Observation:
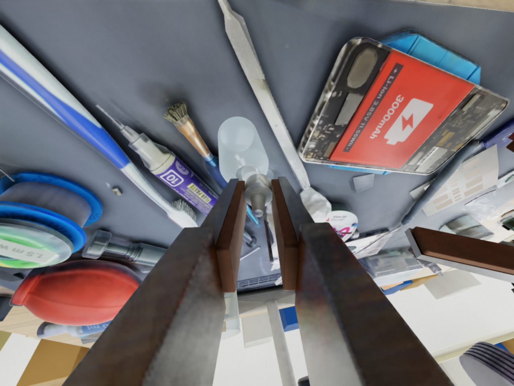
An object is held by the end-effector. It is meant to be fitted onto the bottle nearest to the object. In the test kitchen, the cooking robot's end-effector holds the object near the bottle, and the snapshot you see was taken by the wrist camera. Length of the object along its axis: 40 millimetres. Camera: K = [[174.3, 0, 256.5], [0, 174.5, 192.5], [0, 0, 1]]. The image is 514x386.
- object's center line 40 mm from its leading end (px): [256, 259]
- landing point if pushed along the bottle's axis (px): [256, 179]
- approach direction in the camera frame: [-0.19, -0.68, 0.71]
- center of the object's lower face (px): [258, 185]
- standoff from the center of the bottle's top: 0.0047 m
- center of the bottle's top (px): [252, 179]
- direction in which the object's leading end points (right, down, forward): [0.02, -0.59, 0.81]
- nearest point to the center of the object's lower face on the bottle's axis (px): [254, 185]

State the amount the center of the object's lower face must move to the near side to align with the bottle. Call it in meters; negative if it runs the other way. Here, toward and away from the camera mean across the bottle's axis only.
0.0009

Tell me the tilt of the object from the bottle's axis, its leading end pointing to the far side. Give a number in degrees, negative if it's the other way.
10

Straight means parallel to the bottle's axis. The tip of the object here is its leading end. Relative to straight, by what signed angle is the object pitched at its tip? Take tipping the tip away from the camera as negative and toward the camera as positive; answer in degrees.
-10°

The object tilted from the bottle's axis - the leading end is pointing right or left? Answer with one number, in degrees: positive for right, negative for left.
10

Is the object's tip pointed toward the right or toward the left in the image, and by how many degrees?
Toward the right, 10°
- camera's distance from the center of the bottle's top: 8.7 cm
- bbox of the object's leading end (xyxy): [245, 173, 271, 195]

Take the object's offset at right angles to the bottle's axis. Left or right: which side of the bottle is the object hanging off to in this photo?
right
